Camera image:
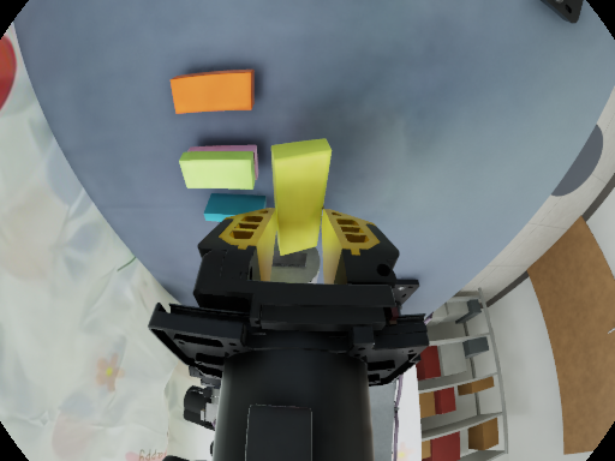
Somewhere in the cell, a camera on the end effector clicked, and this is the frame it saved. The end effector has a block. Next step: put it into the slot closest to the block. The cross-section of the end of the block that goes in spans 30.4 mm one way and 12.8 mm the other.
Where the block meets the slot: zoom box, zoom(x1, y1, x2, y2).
zoom(170, 110, 380, 320)
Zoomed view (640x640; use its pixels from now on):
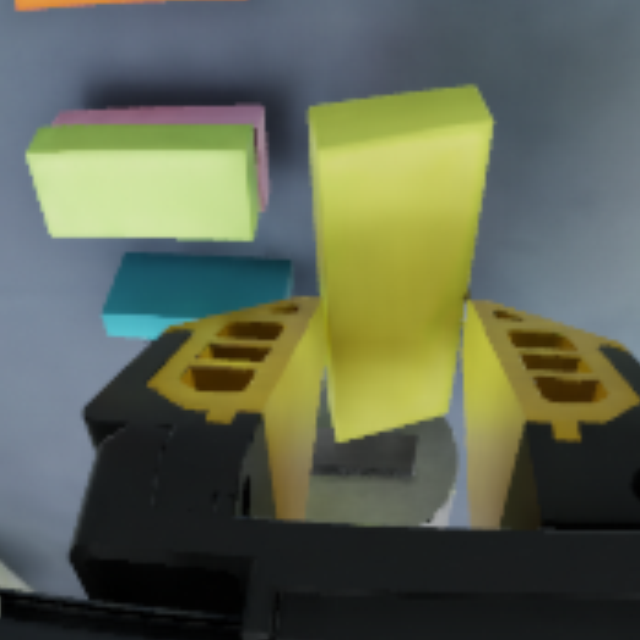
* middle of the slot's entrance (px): [357, 454]
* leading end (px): [388, 410]
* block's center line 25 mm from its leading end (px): [391, 354]
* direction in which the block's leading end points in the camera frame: [-0.06, 0.57, 0.82]
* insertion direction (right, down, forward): [-0.07, 0.63, 0.78]
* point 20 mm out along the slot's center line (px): [357, 413]
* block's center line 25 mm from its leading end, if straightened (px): [392, 348]
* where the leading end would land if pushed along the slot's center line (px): [385, 454]
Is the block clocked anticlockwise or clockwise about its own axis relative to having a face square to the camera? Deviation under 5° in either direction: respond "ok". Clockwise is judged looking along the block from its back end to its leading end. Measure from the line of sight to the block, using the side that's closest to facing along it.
anticlockwise
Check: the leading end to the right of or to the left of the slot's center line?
right
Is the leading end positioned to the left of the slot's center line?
no
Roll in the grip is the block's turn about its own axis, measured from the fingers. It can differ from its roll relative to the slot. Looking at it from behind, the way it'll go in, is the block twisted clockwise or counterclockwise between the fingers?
counterclockwise
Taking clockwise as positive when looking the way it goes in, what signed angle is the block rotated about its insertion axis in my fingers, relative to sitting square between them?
-18°
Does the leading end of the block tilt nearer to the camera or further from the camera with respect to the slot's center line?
further
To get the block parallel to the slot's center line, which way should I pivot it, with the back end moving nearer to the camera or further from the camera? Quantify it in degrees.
4° further
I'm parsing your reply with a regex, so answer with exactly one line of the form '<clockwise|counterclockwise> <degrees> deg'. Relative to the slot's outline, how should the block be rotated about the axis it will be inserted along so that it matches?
clockwise 19 deg
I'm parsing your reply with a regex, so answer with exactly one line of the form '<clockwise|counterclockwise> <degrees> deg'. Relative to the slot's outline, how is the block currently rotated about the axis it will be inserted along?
counterclockwise 19 deg
